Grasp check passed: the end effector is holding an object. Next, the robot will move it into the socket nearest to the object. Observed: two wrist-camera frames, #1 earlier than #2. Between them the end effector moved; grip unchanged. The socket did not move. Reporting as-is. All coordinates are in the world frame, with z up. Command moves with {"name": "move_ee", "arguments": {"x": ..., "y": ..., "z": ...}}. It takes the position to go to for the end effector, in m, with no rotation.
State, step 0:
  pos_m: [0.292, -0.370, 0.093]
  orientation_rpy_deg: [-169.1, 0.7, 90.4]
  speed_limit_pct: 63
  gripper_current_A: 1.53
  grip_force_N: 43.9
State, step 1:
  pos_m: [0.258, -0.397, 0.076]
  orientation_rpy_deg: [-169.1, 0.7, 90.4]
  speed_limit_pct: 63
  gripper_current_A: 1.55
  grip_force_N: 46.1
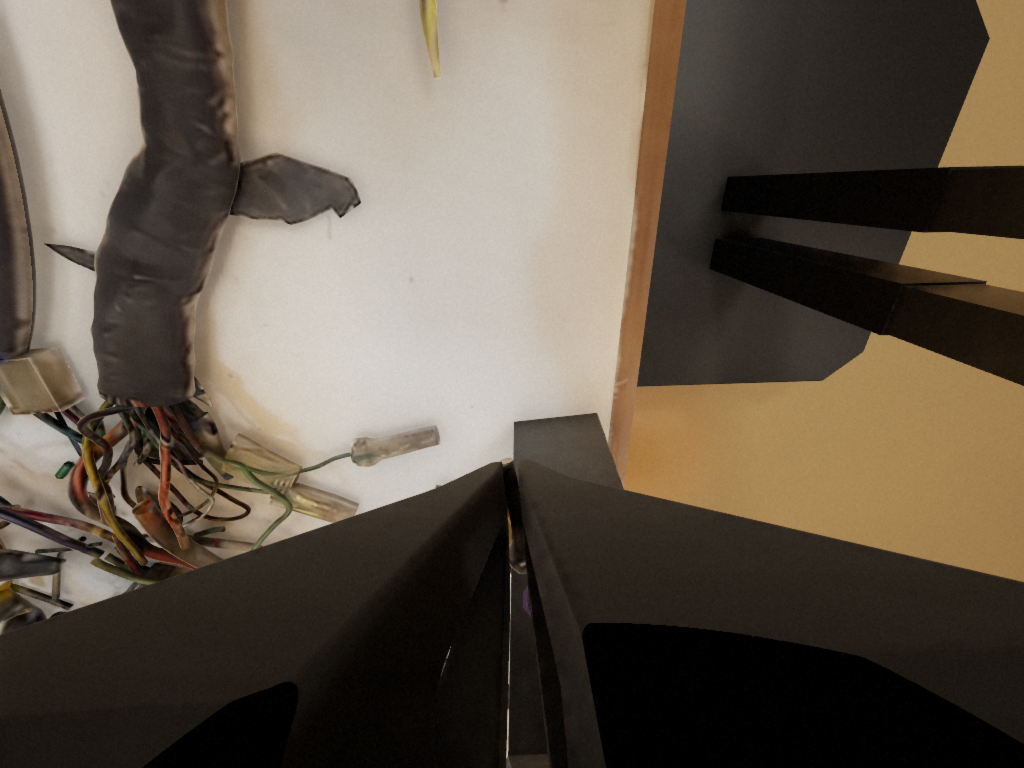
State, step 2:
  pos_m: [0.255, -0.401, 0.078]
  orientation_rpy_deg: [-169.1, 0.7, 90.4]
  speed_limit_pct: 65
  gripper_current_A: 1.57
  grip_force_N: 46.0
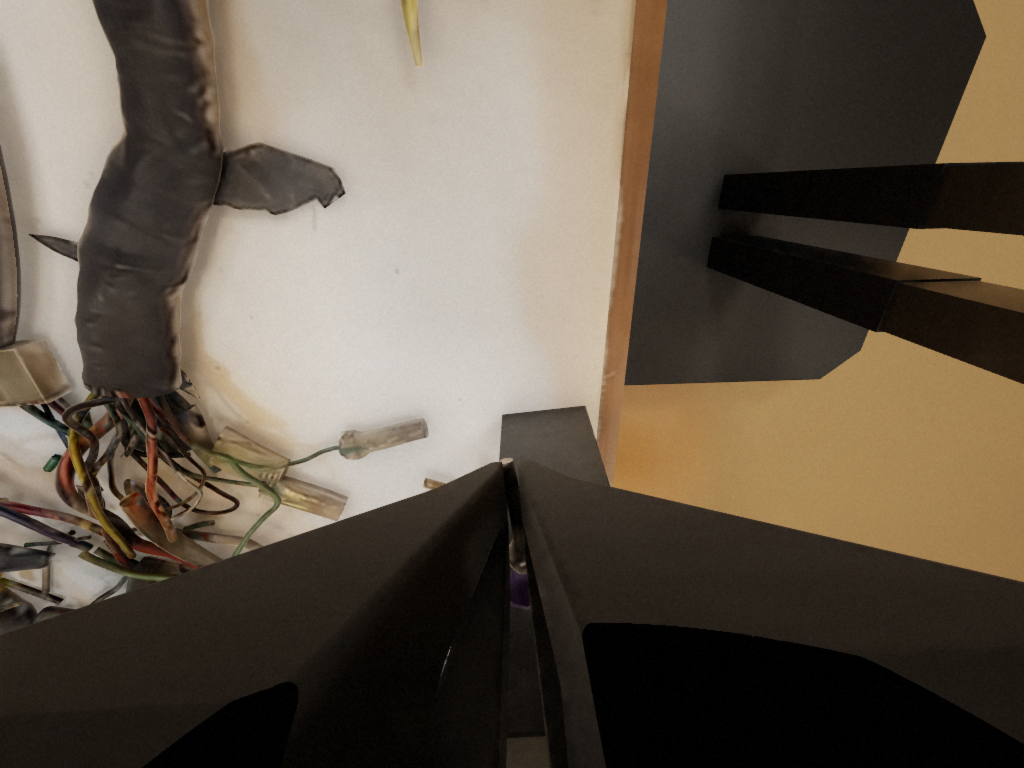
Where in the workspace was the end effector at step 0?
[0.292, -0.370, 0.093]
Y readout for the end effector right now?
-0.401 m
